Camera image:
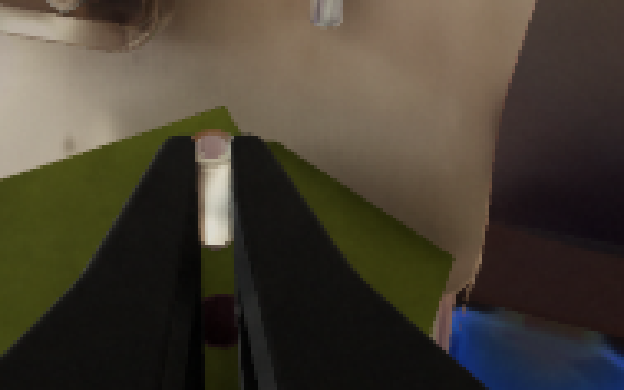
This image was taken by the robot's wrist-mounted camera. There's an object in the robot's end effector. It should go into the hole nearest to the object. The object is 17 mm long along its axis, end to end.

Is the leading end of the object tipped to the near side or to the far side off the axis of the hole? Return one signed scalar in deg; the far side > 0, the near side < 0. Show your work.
If it were straight, the object would be seen about 38° from end-on
It's seen about 35° from end-on
Its rear end leans 38 - 35 = 3° to the near side, so its leading end points to the far side
=> 3

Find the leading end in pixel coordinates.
(216, 247)

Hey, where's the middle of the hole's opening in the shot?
(221, 320)

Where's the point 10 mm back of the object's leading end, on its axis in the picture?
(213, 189)

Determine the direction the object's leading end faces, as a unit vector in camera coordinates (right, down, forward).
[0.04, 0.78, 0.63]

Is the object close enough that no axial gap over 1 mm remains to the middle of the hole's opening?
No

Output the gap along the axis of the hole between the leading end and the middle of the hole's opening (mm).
10.8

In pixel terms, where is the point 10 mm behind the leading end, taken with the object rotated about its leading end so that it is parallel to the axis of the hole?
(213, 186)

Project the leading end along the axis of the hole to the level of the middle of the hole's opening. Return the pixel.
(218, 306)

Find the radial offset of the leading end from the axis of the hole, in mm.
1.9
